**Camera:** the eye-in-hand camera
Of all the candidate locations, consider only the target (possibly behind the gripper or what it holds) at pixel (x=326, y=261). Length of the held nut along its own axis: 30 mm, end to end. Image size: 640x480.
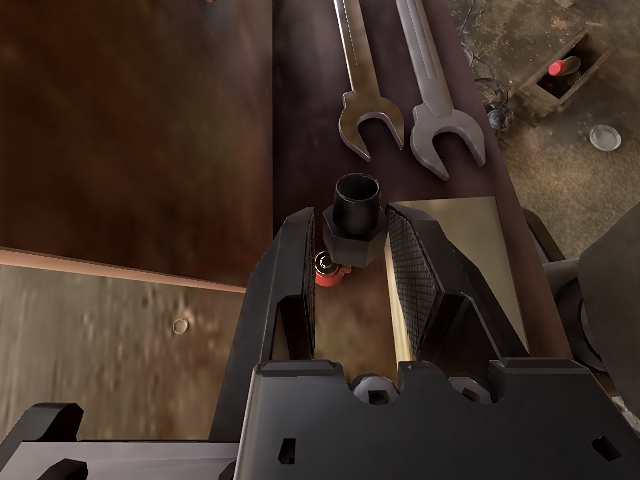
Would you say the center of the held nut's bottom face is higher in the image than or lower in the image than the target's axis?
higher

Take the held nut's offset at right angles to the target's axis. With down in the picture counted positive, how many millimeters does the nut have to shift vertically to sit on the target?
5.3 mm

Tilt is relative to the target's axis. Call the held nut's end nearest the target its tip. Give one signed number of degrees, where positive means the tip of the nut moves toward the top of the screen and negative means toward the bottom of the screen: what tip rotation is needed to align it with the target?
26

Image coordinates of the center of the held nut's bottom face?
(353, 244)

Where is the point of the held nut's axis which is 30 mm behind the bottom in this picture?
(358, 186)

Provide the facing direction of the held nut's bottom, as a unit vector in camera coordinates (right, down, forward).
[0.04, 0.64, 0.77]

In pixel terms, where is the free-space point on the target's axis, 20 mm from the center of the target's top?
(325, 251)

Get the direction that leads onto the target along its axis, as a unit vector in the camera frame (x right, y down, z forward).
[0.03, 0.24, 0.97]

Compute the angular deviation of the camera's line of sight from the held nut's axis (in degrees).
39 deg

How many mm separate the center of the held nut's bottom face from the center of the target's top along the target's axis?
Can't tell exactly when looking along the axis: about 7 to 21 mm. A look from the side would settle it.

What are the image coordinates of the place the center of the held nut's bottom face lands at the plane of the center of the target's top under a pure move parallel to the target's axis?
(351, 249)
